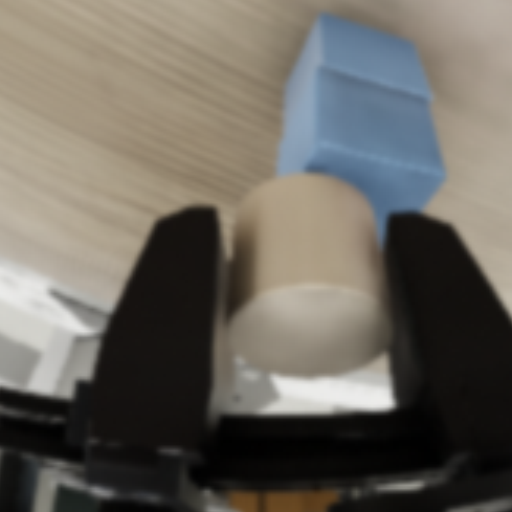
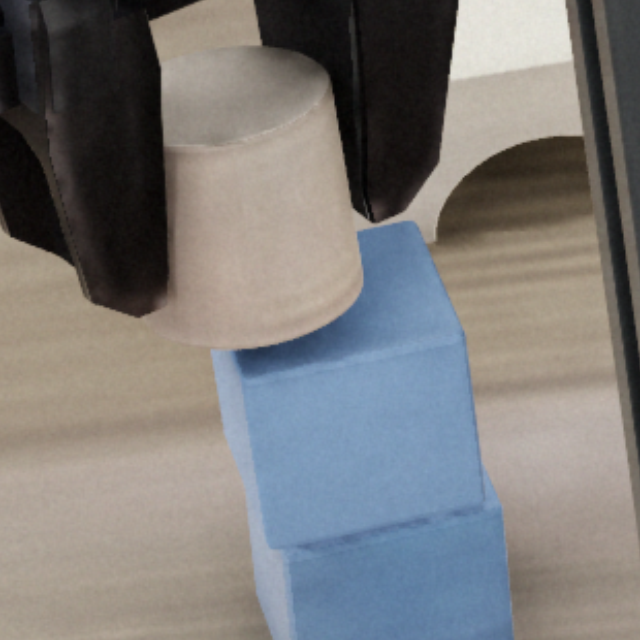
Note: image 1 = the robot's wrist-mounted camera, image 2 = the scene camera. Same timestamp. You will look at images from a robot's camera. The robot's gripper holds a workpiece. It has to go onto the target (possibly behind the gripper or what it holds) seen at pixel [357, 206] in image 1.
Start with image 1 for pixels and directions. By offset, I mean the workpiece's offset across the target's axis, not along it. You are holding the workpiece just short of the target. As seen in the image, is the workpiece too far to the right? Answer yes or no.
No

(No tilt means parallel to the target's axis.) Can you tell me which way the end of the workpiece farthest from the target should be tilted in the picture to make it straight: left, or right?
Left

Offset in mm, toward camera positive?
0.6 mm

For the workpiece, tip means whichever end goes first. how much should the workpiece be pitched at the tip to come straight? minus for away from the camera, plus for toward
+7.7°

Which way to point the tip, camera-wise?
Toward the camera.
